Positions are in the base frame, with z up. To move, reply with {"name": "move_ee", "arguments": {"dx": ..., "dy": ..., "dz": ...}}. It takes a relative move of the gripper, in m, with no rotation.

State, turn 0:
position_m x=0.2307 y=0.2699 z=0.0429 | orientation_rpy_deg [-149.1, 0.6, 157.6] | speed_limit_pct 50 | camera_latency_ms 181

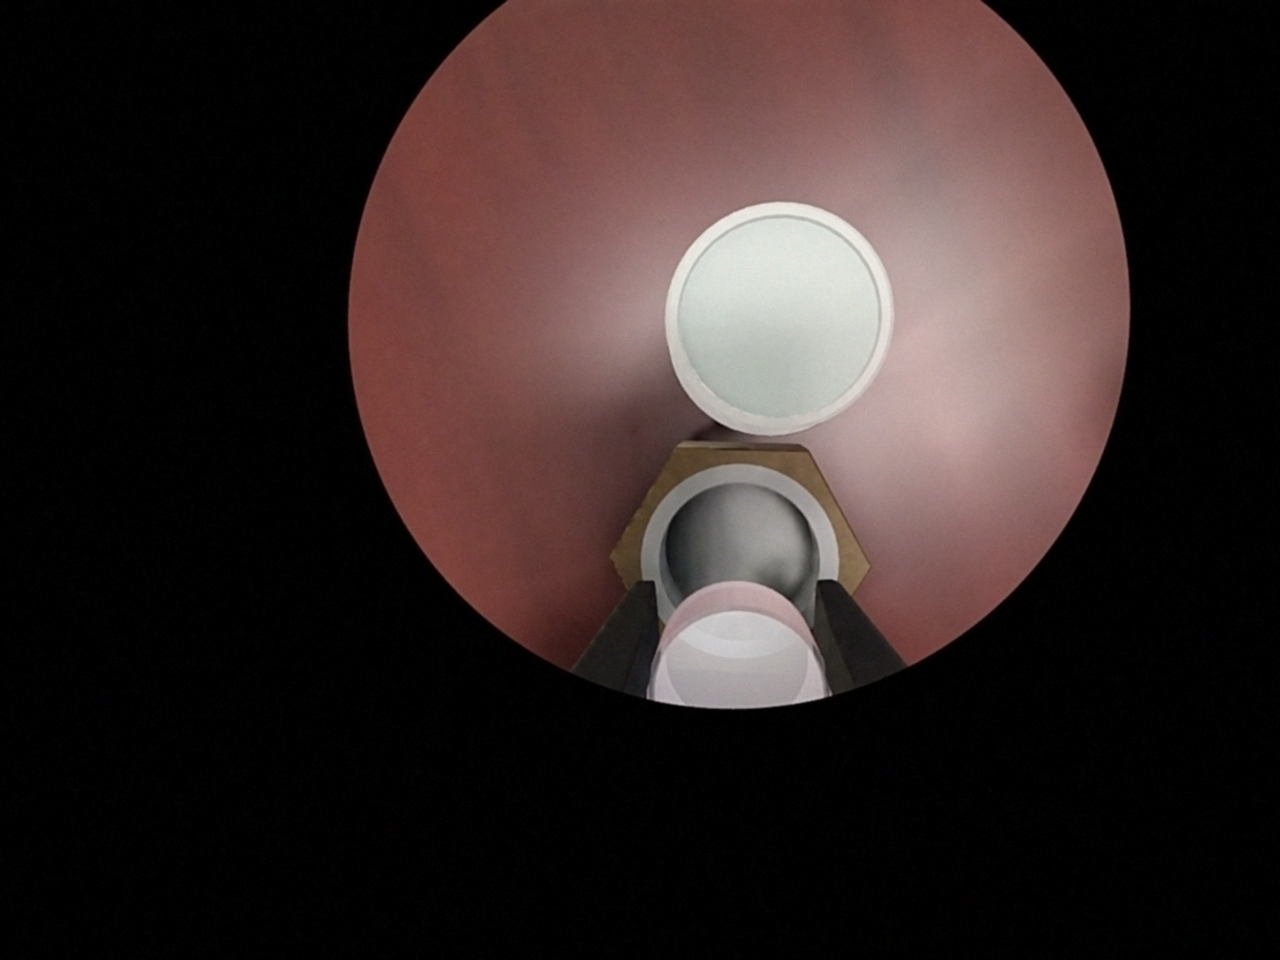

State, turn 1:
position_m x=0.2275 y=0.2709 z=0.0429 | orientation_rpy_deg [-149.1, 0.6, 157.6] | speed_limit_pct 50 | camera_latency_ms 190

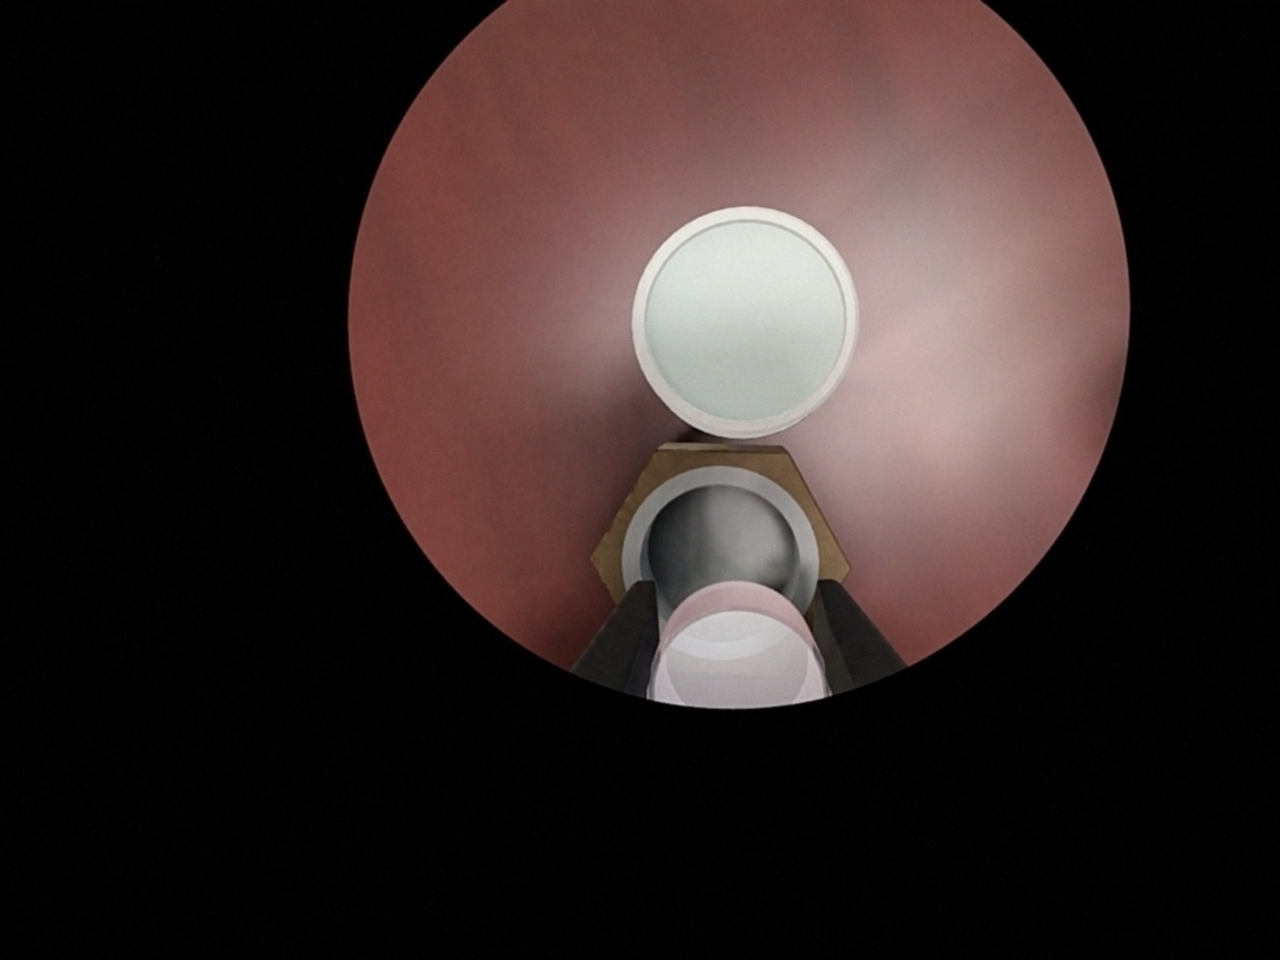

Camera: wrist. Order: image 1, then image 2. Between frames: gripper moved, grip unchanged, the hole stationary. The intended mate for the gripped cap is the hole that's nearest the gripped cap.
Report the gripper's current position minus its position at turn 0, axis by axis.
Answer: x=-0.0032 y=0.0010 z=0.0000
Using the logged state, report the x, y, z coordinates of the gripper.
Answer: x=0.2275 y=0.2709 z=0.0429
